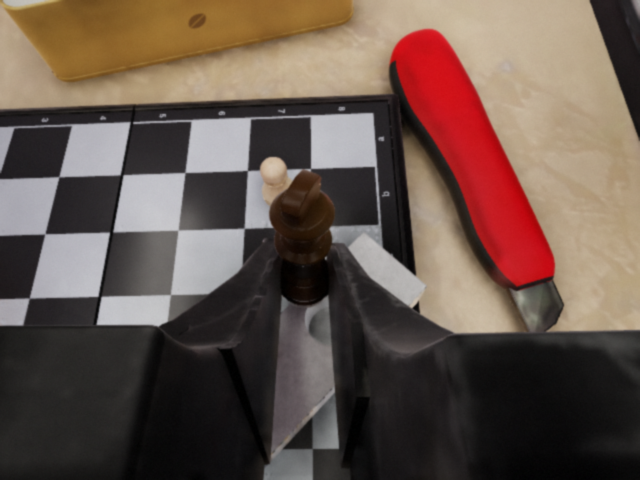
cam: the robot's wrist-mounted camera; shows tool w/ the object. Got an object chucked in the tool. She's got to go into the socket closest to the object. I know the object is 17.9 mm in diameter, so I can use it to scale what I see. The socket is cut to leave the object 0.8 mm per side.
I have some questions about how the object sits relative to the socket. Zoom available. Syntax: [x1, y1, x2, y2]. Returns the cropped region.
[180, 160, 440, 420]
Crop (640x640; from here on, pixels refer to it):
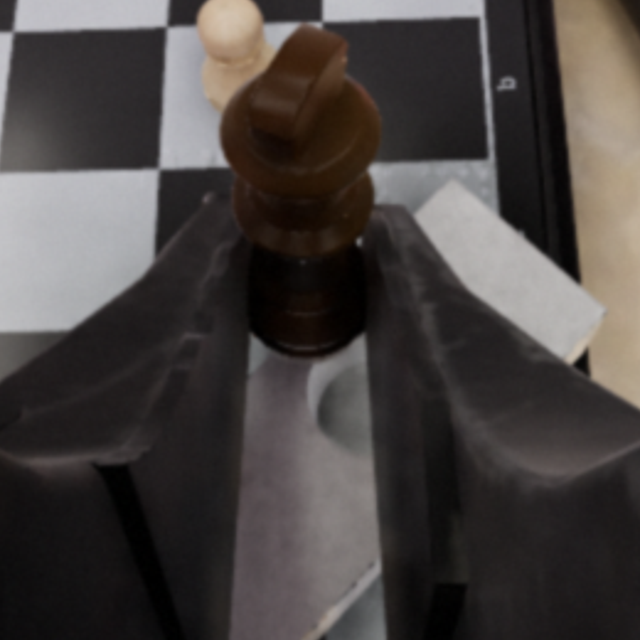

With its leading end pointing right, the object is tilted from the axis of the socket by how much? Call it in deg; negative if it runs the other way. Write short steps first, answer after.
Leading end at (307, 308)
50 mm back along its center line: (298, 93)
If it were straight, that would be at (270, 160)
The difference has a component of 25.9 px right
At about 10.15 px/mm, that's 25.9 / 10.15 = 2.6 mm
Its upper end leans asin(2.6 / 50) = 3° that way, so its leading end points left
Answer: -3

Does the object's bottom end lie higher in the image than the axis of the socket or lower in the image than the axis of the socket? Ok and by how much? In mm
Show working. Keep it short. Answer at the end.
Leading end at (307, 308), socket at (372, 389)
Gap along the axis ≈ 17.0 mm
Pushed straight in, it lands at (315, 339)
Its miss has a component of 50.5 px up in the image
Scale that way ≈ 6.49 px/mm
Offset = 50.5 / 6.49 = 7.8 mm
Answer: Higher, 7.8 mm

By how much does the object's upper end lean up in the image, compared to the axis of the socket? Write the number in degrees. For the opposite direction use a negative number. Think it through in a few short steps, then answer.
Leading end at (307, 308)
50 mm back along its center line: (298, 93)
If it were straight, that would be at (270, 160)
The difference has a component of 68.9 px up in the image
At about 9.18 px/mm, that's 68.9 / 9.18 = 7.5 mm
Its upper end leans asin(7.5 / 50) = 9° that way, so its leading end points down in the image
Answer: 9

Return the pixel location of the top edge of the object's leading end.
(308, 252)

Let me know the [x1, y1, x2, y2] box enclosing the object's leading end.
[244, 252, 371, 367]

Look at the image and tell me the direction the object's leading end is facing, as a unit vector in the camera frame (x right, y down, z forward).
[-0.01, 0.51, 0.86]

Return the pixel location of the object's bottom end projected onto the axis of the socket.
(370, 362)
